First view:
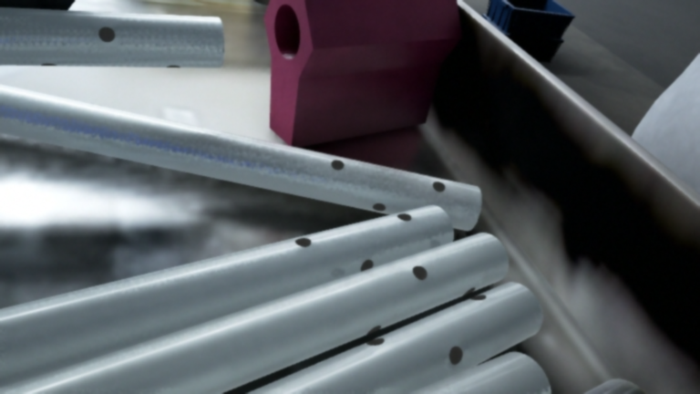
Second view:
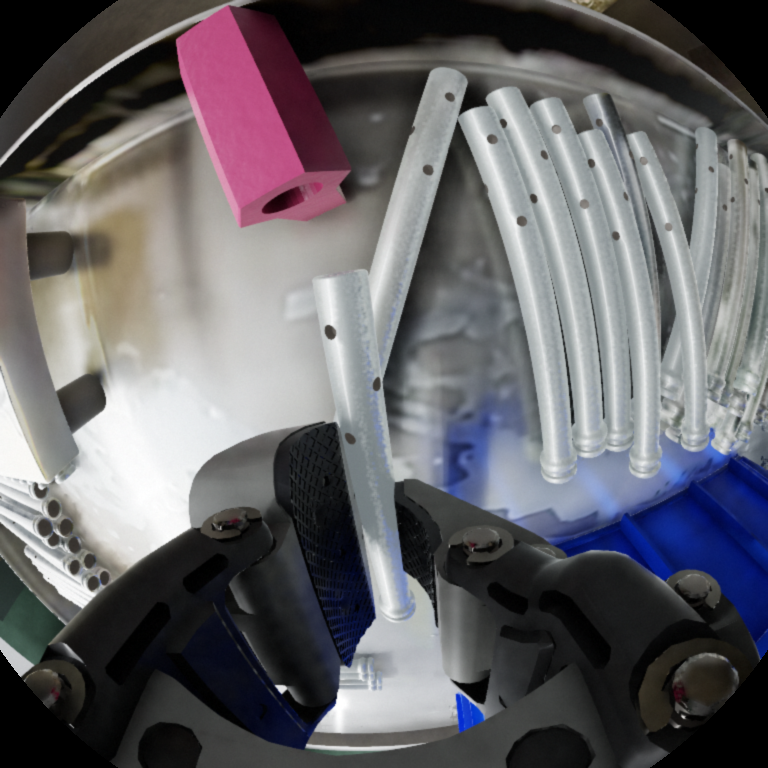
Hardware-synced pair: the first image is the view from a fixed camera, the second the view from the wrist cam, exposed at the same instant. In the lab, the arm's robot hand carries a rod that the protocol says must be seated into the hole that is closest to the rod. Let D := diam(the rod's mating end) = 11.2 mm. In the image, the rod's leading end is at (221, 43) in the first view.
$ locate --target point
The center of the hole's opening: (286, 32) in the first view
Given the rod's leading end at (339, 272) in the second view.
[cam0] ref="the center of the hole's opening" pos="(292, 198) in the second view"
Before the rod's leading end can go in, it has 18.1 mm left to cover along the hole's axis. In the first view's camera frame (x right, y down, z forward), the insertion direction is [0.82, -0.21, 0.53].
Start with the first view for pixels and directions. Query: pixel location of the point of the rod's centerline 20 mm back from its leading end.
(126, 40)
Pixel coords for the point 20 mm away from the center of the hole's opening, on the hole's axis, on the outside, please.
(209, 36)
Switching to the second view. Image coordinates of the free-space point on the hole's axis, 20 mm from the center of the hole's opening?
(331, 286)
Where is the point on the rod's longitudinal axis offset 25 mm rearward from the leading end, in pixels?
(357, 387)
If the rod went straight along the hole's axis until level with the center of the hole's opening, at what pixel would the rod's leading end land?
(304, 193)
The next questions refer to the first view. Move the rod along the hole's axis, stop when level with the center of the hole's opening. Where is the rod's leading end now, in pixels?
(291, 38)
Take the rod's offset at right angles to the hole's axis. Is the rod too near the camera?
Yes
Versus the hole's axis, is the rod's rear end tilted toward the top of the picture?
Yes
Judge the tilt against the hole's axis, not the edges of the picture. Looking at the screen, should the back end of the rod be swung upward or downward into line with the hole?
downward
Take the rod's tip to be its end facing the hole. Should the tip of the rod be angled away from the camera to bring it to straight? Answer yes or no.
yes
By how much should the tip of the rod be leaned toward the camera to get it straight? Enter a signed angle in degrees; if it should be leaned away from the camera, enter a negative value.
-15°
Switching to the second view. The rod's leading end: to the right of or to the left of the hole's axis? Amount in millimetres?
2.5 mm right
